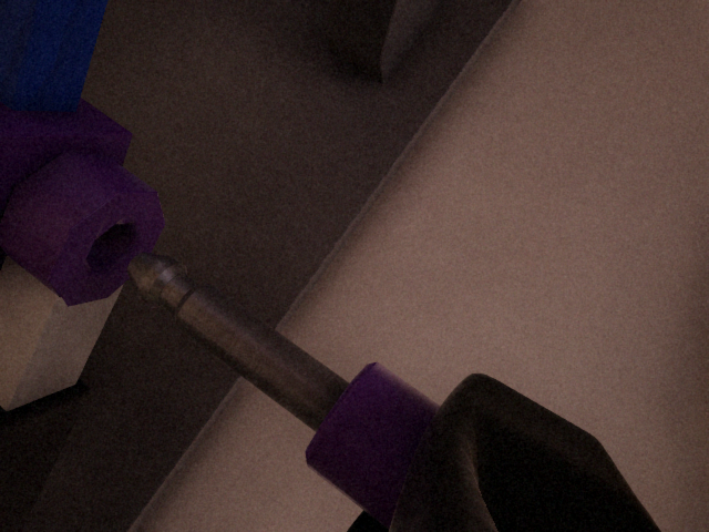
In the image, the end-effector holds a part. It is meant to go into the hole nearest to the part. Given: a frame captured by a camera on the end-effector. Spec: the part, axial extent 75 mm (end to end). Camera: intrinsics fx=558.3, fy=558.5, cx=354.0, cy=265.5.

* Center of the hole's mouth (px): [112, 248]
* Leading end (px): [136, 263]
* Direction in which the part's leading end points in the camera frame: [-0.82, -0.54, 0.20]
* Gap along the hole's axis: 8.2 mm
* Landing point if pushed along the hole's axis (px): [96, 234]
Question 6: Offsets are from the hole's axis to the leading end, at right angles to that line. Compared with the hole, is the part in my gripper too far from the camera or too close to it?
It's too close to the camera.
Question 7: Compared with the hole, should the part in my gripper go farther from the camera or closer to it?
It should go farther from the camera.
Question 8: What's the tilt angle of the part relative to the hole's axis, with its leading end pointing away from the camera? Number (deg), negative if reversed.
2
